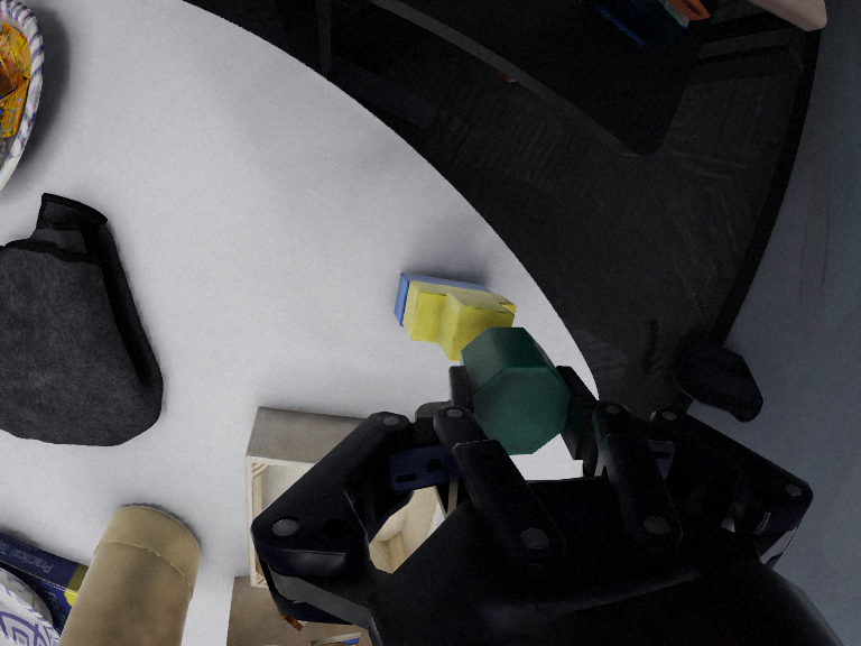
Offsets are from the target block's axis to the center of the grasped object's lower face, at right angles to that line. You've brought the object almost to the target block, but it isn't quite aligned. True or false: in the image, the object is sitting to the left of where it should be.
True
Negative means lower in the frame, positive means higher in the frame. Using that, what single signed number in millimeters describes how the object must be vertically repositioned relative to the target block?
+1.5 mm
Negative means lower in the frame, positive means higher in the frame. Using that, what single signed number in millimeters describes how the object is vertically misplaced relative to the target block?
-1.5 mm
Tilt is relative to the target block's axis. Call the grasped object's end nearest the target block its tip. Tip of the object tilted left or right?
Right
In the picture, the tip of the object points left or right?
right
